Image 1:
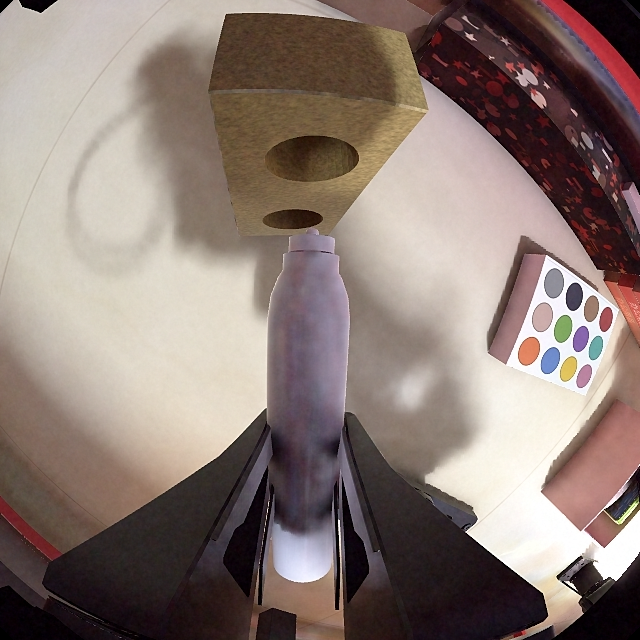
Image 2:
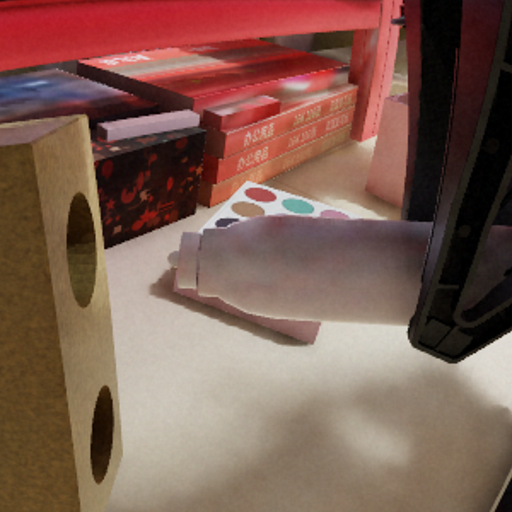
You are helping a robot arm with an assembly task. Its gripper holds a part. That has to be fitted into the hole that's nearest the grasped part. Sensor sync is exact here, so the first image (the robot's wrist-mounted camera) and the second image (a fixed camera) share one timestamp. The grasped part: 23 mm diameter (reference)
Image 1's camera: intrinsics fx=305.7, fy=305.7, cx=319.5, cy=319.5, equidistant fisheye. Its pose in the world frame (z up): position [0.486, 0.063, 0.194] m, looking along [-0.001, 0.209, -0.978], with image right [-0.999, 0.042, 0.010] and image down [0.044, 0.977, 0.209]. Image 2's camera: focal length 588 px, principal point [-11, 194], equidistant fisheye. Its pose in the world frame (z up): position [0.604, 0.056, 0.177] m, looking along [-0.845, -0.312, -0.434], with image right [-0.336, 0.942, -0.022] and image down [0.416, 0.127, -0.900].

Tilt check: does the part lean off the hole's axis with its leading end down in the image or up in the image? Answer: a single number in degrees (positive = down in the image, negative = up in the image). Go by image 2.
-7

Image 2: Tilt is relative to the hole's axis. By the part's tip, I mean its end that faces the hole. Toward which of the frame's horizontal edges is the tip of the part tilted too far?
Toward the top edge

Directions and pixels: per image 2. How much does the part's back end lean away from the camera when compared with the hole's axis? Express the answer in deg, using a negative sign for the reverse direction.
-1

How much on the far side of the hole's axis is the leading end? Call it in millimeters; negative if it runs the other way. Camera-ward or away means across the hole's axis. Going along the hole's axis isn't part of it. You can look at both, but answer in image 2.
0.9

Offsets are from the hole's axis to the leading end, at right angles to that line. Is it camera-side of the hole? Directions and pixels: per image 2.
No.

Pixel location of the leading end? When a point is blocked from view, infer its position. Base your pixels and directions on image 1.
[312, 227]

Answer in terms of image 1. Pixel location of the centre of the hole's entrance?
[311, 161]

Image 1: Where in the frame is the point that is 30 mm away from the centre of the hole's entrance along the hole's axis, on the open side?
[315, 260]

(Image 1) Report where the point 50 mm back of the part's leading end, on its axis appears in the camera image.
[305, 401]

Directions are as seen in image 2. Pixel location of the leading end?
[167, 258]

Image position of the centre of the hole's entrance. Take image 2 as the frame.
[83, 250]

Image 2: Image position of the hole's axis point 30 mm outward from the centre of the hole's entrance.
[211, 243]

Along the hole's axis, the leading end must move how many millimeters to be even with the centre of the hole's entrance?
19.8 mm

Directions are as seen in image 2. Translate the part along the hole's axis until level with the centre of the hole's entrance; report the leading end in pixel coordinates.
[84, 262]

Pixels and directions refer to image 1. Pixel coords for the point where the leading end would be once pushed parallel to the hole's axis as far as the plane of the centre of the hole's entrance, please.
[309, 166]

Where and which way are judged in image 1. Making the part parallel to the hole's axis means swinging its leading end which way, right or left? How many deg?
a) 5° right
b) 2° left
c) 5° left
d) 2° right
c
